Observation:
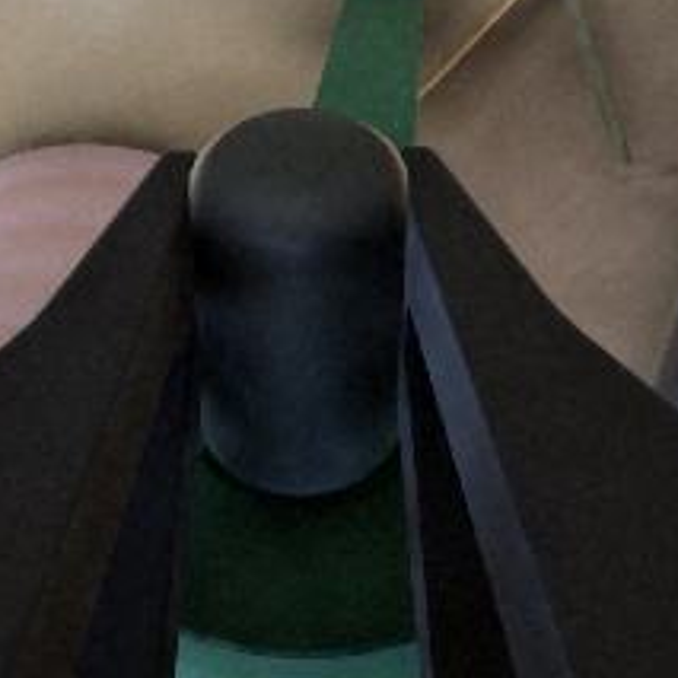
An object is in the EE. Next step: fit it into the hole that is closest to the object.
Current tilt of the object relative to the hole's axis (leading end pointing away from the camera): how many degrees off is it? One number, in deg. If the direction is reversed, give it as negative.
-1

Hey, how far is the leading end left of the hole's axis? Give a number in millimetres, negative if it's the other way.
0.6

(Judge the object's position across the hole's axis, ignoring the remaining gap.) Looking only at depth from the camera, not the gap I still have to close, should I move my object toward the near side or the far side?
Toward the far side.

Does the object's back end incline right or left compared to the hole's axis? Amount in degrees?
1 degree left
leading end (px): (301,416)
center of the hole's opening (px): (307,411)
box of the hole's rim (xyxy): [188, 321, 425, 510]
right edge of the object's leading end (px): (401,416)
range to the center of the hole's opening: 13.0 cm
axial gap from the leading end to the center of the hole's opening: 4.3 mm
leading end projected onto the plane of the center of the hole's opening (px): (300,439)
